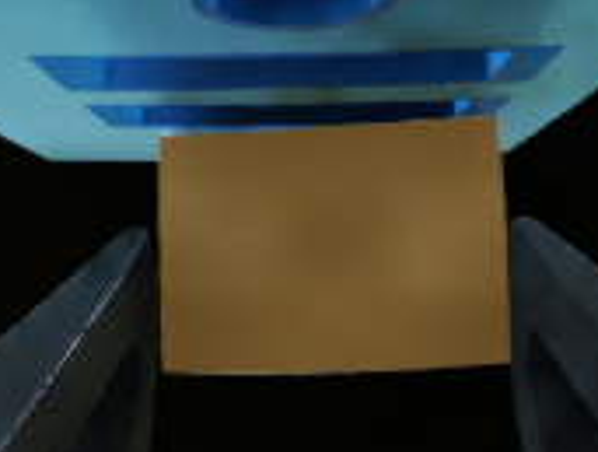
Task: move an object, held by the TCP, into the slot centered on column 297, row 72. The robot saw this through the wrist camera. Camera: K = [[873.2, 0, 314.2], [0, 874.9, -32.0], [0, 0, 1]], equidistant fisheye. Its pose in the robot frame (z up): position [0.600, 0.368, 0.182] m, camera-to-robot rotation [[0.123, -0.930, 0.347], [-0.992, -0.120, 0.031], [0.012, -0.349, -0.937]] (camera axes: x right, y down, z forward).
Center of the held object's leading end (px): (329, 133)
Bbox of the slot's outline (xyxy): [78, 50, 514, 88]
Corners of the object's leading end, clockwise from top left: (157, 134), (497, 113), (492, 127), (182, 147)
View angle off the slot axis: 76 degrees
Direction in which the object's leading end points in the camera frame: [-0.04, -0.94, 0.34]
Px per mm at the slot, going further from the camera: 1.9
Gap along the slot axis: 3.9 mm
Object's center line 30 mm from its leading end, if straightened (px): (335, 340)
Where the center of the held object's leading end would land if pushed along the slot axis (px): (328, 106)
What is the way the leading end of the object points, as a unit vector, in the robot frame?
[0.99, 0.16, 0.01]
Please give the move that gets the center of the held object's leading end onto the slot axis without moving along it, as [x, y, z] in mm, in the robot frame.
[-0.7, 4.4, 21.7]
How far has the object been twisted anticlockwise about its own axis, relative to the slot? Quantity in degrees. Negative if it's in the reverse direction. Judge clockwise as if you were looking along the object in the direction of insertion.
9
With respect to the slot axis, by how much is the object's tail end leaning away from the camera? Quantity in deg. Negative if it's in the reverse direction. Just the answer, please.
1
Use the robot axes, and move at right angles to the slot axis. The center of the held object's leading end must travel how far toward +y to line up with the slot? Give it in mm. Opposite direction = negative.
4.4
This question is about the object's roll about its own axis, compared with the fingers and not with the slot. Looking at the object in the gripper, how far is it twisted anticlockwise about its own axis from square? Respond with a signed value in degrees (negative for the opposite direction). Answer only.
8
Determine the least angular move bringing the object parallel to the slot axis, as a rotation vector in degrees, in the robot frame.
[0, 1, -1]
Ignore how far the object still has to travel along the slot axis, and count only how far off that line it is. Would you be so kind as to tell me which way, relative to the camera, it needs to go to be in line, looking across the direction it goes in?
Toward the camera
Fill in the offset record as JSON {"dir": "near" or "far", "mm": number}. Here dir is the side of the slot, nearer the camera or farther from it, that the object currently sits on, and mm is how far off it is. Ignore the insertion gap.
{"dir": "far", "mm": 21.8}
